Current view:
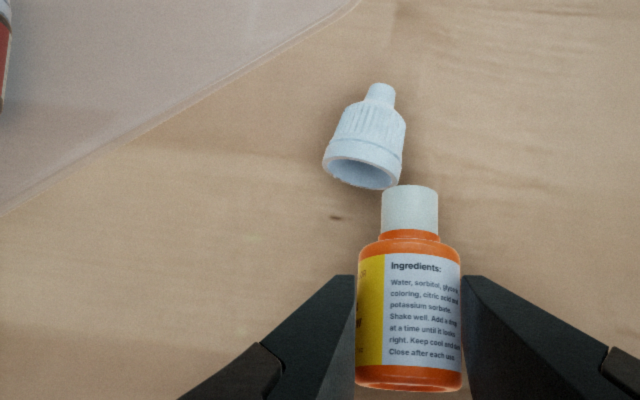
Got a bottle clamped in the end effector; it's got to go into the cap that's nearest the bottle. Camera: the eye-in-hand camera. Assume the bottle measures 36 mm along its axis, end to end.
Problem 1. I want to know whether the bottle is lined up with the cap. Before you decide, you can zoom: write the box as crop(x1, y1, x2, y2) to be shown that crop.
crop(230, 20, 610, 400)
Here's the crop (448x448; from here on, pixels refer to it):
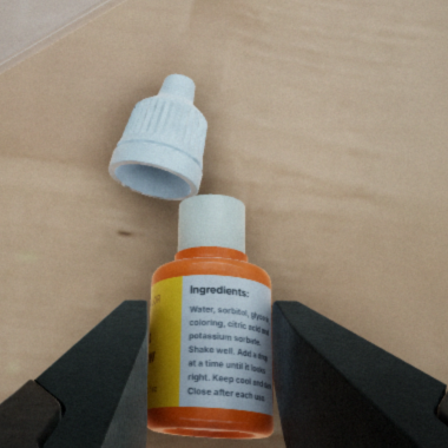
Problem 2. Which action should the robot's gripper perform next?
Swing the bottle's back end 12° left and 3° away from the camera, pivoting on its leading end. Shift the bottle 11 mm left and 11 mm away from the camera. Then push it straight in.
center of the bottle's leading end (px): [211, 207]
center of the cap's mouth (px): [152, 181]
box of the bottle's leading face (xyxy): [179, 194, 244, 218]
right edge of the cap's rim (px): [190, 191]
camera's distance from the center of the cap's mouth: 13.0 cm
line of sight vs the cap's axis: 69°
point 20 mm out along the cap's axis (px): [124, 284]
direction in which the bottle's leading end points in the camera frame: [0.07, -0.93, 0.36]
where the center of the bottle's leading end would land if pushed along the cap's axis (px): [219, 175]
